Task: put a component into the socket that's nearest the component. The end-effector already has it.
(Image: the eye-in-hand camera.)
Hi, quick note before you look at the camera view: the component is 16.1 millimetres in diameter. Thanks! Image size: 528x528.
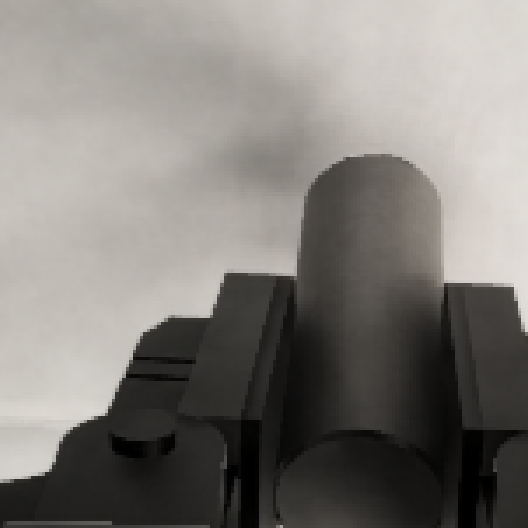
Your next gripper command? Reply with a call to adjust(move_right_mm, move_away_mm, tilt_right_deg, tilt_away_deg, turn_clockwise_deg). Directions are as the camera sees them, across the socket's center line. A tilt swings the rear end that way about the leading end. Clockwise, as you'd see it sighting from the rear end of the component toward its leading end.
adjust(0.0, 6.1, 1, -11, 0)
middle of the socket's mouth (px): (372, 217)
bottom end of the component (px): (373, 212)
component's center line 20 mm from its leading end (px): (368, 313)
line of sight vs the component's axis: 32 degrees
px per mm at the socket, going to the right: 8.0
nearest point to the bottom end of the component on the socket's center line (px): (371, 261)
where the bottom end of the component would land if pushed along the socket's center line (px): (374, 171)
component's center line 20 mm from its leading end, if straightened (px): (371, 282)
